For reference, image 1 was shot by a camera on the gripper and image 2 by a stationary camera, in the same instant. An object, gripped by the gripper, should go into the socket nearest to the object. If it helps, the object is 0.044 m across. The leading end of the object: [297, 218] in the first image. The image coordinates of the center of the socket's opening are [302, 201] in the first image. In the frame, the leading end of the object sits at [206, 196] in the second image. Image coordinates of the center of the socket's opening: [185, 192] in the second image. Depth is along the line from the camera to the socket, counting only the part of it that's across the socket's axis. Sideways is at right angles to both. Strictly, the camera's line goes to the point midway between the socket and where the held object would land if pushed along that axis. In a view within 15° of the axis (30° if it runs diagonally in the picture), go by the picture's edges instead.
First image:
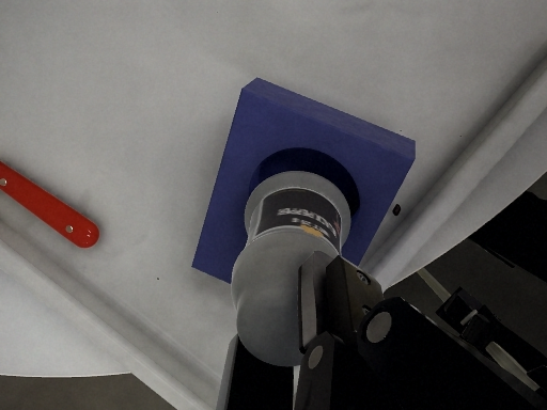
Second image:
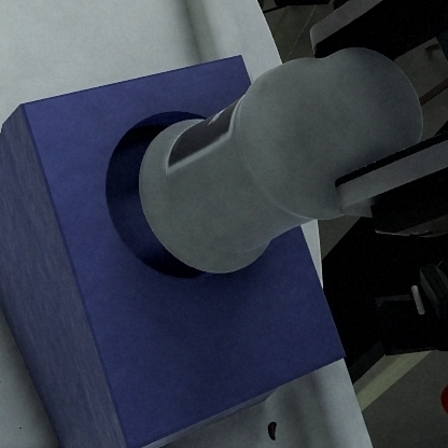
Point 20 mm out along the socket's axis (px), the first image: [291, 223]
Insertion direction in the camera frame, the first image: [0.26, -0.45, 0.85]
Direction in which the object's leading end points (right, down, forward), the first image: [0.10, -0.45, 0.89]
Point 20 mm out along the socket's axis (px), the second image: [216, 178]
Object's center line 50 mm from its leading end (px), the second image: [320, 134]
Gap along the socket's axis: 0.0096 m
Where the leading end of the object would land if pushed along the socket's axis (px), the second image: [192, 202]
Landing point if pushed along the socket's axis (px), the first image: [302, 207]
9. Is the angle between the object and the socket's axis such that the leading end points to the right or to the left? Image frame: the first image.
Left
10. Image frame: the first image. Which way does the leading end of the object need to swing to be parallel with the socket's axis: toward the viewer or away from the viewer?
Toward
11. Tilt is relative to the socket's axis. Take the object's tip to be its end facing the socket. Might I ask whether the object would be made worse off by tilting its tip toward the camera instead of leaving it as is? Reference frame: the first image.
No
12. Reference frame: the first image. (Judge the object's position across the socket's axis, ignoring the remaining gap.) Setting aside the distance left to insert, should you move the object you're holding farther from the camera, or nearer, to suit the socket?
Nearer
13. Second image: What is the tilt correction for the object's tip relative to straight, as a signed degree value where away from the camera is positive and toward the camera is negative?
+9°
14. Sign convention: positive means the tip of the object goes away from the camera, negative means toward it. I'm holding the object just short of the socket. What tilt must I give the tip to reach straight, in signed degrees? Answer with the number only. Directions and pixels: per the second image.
9
